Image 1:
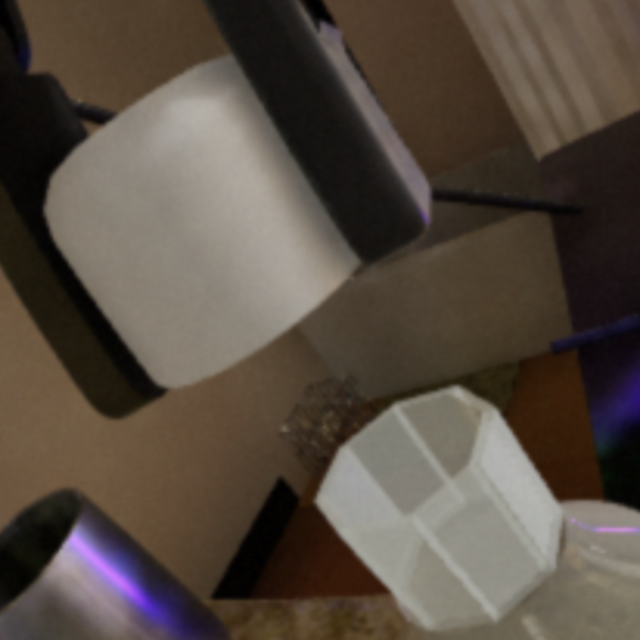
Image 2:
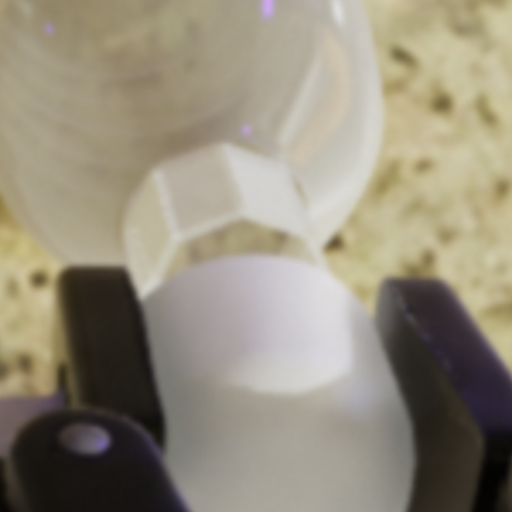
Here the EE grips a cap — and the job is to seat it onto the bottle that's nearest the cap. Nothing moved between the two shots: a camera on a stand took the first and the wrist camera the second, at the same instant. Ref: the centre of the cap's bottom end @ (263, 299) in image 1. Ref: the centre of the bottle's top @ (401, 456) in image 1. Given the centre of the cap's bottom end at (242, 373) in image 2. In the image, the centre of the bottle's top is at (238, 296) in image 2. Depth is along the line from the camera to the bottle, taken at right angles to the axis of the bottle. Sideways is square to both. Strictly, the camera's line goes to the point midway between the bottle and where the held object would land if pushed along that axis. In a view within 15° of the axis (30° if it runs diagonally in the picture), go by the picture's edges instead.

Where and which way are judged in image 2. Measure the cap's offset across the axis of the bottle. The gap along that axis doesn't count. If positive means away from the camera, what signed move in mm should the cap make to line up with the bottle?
+4 mm
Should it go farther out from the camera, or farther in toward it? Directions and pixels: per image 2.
Farther out from the camera, 4 mm.
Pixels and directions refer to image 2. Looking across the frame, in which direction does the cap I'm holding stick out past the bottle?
To the left.
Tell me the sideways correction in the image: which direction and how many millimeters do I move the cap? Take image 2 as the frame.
Right, 2 mm
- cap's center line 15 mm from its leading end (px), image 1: (181, 178)
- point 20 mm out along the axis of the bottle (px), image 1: (299, 315)
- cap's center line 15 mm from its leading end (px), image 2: (265, 453)
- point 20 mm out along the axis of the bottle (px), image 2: (267, 387)
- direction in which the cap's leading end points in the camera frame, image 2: [0.02, -0.52, 0.85]
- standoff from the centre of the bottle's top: 22 mm
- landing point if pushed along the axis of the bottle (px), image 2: (211, 272)
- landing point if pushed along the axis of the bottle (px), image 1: (375, 452)
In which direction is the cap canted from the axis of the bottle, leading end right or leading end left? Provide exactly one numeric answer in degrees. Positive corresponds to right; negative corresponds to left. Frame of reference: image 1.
+1
